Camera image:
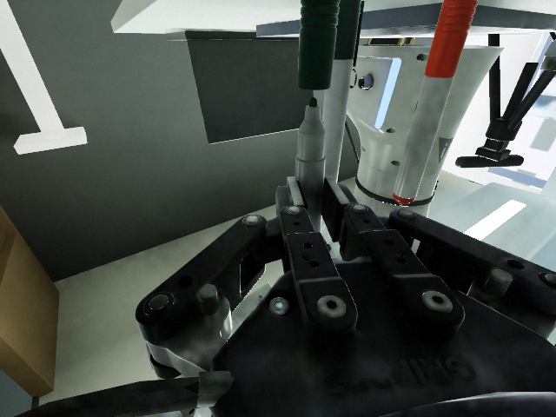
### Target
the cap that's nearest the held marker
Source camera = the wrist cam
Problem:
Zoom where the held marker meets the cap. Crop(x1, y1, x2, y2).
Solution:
crop(270, 50, 370, 150)
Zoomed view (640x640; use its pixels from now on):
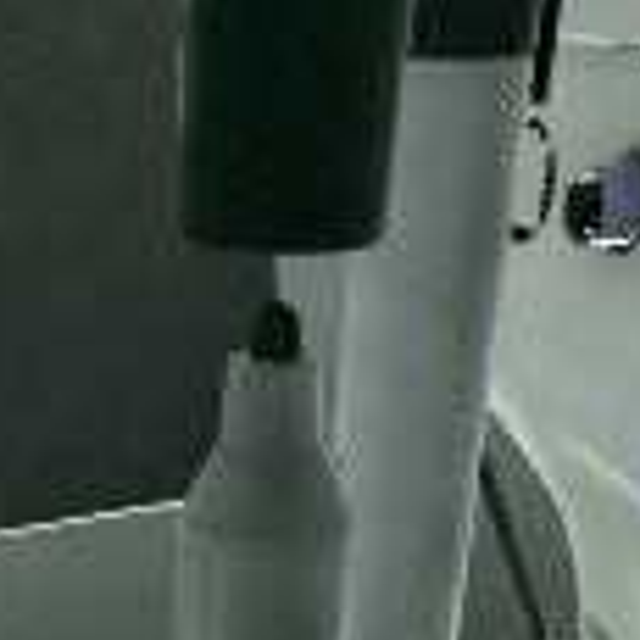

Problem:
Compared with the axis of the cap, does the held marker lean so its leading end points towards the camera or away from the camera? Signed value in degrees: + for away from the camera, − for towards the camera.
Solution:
0

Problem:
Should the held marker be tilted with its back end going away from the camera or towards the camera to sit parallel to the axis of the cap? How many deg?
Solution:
0°

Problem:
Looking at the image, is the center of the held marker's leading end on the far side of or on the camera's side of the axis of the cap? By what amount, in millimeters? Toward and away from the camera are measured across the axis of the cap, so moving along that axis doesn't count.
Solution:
Can't tell exactly from this view: probably between 12.0 mm to the camera's side and 1.0 mm to the far side. I'd look again from closer, or from another side.

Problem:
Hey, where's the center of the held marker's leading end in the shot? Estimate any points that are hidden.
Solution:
[277, 302]

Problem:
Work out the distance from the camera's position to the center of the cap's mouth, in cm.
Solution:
14.1 cm

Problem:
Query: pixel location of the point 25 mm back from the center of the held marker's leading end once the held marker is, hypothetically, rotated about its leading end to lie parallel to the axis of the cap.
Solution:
[258, 623]
